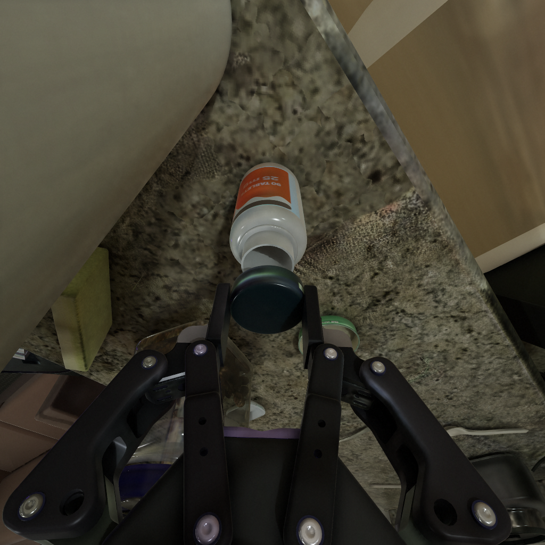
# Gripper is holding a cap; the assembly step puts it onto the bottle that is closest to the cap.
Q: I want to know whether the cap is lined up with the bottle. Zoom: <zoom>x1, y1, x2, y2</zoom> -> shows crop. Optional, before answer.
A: <zoom>200, 220, 320, 340</zoom>
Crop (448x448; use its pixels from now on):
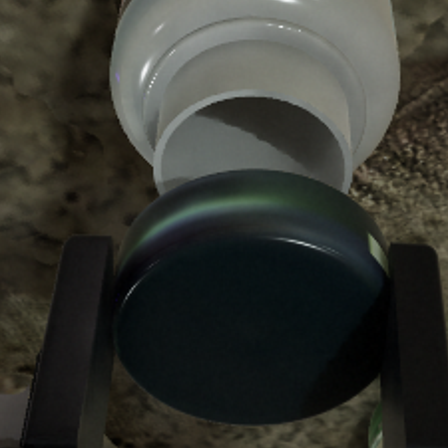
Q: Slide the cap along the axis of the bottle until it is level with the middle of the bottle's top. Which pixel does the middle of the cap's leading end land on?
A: [255, 189]
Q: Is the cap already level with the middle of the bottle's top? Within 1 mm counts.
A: No
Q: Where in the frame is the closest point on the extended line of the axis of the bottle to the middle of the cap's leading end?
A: [250, 254]
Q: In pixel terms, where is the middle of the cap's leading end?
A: [254, 272]
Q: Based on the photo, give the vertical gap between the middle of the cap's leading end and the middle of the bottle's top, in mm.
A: 19.4 mm
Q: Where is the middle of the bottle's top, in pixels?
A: [252, 172]
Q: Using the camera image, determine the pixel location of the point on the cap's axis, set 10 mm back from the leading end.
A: [254, 322]
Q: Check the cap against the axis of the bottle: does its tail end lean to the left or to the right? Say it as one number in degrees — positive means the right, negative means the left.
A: +1
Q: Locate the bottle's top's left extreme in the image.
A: [152, 169]
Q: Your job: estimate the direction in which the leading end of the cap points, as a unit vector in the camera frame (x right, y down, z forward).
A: [-0.01, -0.64, 0.76]
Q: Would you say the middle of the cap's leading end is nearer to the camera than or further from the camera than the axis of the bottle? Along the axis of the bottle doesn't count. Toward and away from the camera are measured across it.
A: Further
